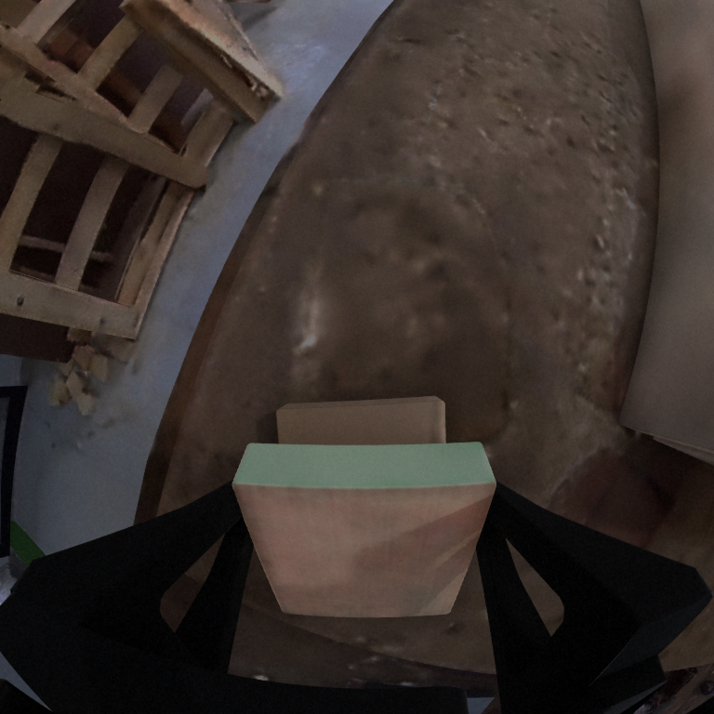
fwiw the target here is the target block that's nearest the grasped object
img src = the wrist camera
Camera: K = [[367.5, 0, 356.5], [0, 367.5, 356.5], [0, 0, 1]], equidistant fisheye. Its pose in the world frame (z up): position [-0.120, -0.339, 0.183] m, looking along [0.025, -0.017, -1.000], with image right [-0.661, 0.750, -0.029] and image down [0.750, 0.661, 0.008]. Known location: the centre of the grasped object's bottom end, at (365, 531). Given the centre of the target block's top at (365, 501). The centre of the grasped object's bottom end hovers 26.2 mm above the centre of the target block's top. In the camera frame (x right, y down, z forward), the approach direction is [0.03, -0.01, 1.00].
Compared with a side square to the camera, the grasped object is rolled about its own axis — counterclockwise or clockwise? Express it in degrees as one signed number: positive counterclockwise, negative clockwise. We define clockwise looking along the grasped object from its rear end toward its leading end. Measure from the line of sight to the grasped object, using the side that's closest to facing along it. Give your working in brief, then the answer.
Across its leading end, its midline runs from (270, 527) to (461, 527)
Square to the camera, that would run from (270, 526) to (461, 528)
So it's rolled about 1° counterclockwise
Answer: 1

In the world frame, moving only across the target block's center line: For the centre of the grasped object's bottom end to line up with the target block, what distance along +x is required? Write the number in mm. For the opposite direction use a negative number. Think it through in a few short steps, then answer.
Move right ≈ -0.4 mm, along [-0.65, 0.76, 0.00]
Move to the far side ≈ -0.7 mm, along [0.76, 0.65, 0.00]
x: -0.4 × -0.65 + -0.7 × 0.76 = -0.3 mm
Answer: -0.3

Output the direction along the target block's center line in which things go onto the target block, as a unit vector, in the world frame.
[0.00, 0.00, -1.00]

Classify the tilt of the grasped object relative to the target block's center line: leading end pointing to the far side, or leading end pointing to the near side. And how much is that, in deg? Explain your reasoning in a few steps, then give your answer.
If it were straight, the grasped object would be seen about 28° from end-on
It's seen about 54° from end-on
Its rear end leans 54 - 28 = 26° to the far side, so its leading end points to the near side
Answer: near side, 26 degrees

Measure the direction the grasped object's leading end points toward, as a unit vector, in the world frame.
[-0.33, -0.29, -0.90]

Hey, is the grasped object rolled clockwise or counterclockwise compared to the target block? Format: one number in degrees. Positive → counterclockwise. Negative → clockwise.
-2

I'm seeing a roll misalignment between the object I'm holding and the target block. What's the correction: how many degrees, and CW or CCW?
2° CCW
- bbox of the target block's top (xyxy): [274, 399, 446, 581]
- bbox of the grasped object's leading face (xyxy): [246, 440, 483, 581]
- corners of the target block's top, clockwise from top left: (274, 408), (446, 399), (445, 575), (294, 581)
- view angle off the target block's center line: 23 degrees
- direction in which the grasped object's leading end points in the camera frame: [0.03, -0.45, 0.89]
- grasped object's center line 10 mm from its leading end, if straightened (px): (365, 544)
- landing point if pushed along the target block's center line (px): (366, 503)
